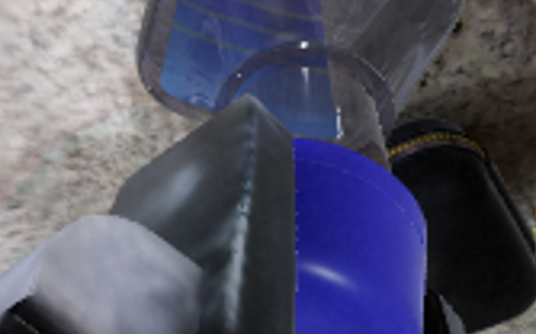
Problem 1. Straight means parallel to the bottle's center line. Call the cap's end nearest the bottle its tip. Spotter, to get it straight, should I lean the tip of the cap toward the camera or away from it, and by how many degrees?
Toward the camera, 2°
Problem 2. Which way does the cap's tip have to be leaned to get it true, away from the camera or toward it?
Toward
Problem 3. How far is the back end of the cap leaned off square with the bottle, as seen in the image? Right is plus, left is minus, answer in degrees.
-14°
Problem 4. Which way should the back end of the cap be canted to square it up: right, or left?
It should be canted right.
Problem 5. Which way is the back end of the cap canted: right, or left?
It's canted left.
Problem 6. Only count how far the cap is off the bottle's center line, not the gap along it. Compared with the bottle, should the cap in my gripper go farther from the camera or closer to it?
It should go farther from the camera.
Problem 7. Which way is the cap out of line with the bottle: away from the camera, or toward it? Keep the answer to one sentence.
It is out of line toward the camera.
